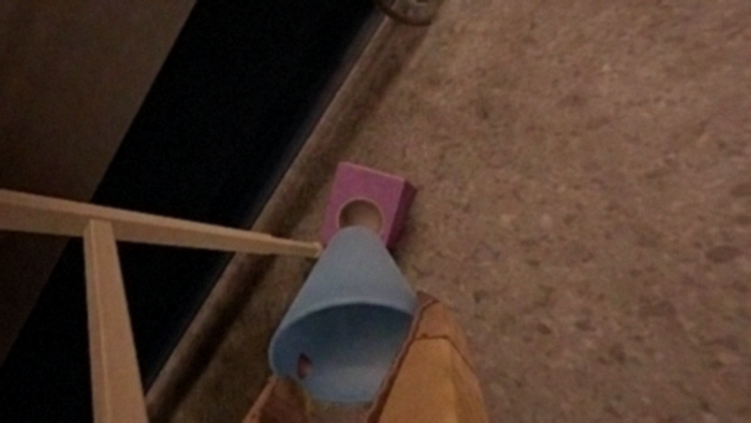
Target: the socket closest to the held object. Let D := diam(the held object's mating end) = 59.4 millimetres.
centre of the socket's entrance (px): (360, 221)
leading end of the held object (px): (355, 246)
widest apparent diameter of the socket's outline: 45 px
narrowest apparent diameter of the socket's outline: 43 px
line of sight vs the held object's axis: 37°
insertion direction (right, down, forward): [0.07, -0.20, 0.98]
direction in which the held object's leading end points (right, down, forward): [-0.07, -0.48, 0.87]
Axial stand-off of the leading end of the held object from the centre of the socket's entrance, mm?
Can't tell exactly at this size: roughly 130 to 166 mm. A closer look would settle it.
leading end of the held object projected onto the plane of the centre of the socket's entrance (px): (371, 211)
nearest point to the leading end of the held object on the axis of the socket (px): (338, 263)
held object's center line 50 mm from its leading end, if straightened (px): (344, 274)
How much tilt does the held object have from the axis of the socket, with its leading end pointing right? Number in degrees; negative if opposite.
-8
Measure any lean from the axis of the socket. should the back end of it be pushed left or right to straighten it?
left
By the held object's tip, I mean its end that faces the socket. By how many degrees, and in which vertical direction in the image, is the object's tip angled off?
17° up
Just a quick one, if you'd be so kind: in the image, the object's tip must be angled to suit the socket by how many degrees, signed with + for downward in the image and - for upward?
+17°
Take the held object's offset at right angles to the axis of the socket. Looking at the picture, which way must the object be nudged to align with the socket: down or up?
Down
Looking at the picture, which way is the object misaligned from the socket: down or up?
Up
